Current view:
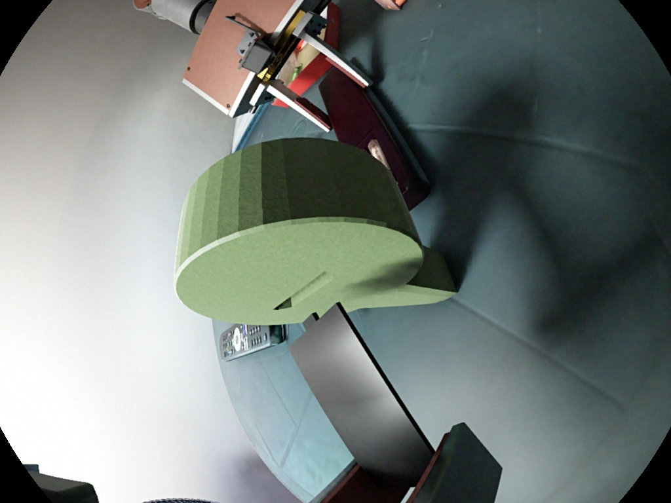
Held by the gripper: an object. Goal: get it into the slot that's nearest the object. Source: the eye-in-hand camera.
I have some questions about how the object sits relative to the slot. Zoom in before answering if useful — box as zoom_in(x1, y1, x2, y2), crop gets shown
zoom_in(170, 153, 520, 503)
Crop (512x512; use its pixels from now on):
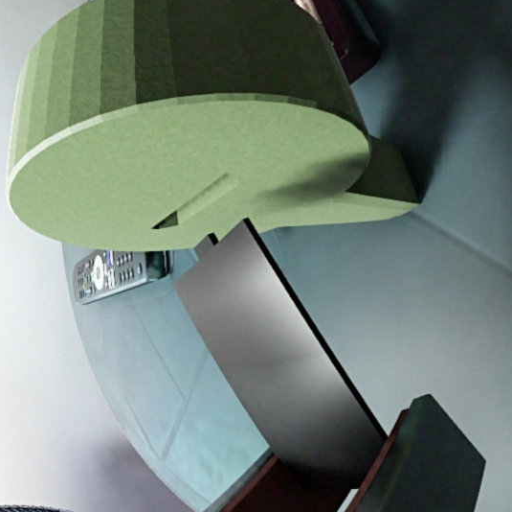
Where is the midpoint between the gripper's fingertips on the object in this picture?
[373, 453]
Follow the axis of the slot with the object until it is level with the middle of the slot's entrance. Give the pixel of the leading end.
[197, 205]
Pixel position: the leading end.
[203, 240]
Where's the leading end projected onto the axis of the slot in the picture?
[199, 241]
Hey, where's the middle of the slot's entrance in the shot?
[194, 206]
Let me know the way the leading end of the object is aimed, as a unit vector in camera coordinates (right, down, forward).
[-0.50, -0.77, 0.39]
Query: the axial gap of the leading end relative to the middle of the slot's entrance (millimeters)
7.4
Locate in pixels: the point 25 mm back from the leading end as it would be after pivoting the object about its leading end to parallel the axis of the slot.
[227, 369]
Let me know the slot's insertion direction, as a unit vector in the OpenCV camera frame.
[-0.19, -0.87, 0.46]
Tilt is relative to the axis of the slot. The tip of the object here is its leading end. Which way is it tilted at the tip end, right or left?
left
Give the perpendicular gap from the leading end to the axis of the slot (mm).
0.8
